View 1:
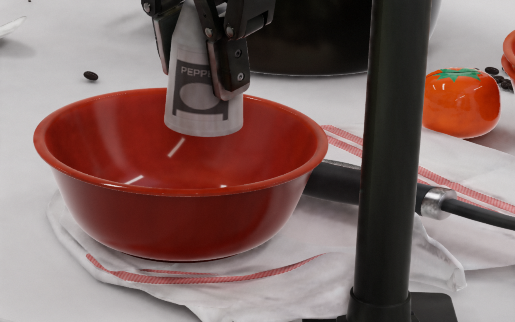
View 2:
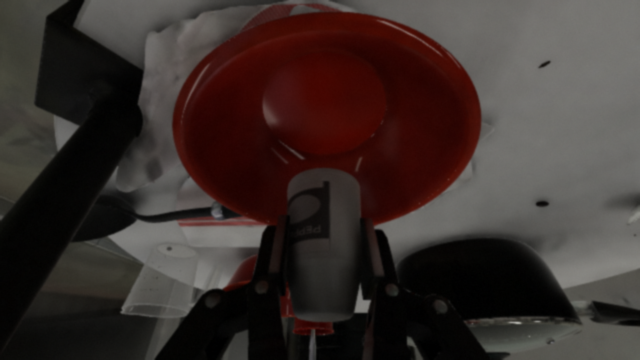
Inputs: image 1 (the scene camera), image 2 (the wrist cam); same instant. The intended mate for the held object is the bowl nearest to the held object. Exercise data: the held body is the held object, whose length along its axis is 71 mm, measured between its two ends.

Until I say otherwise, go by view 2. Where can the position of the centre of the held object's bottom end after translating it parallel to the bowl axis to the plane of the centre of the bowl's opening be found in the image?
(323, 185)

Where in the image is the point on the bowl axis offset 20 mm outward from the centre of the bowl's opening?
(326, 198)

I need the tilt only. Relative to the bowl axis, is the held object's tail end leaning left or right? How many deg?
left, 0.9°

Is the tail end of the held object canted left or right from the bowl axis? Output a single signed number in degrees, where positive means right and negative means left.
-0.9

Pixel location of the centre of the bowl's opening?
(325, 169)

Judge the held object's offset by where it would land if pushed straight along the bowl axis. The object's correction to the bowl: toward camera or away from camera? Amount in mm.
Toward camera, 15.3 mm.

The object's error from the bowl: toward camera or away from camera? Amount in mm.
Away from camera, 15.3 mm.

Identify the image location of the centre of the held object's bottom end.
(323, 190)

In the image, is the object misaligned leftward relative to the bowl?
Yes

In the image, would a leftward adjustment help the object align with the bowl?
No

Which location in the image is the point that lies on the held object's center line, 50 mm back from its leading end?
(323, 271)

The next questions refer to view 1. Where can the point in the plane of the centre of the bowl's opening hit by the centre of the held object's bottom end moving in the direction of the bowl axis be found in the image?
(203, 129)

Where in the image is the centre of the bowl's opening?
(181, 135)

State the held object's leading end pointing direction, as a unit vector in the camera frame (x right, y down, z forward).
[-0.06, 0.92, 0.38]

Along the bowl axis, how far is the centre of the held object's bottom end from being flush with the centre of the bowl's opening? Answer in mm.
3.9 mm

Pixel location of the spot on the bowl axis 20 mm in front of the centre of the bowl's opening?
(182, 101)

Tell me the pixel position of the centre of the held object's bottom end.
(203, 122)
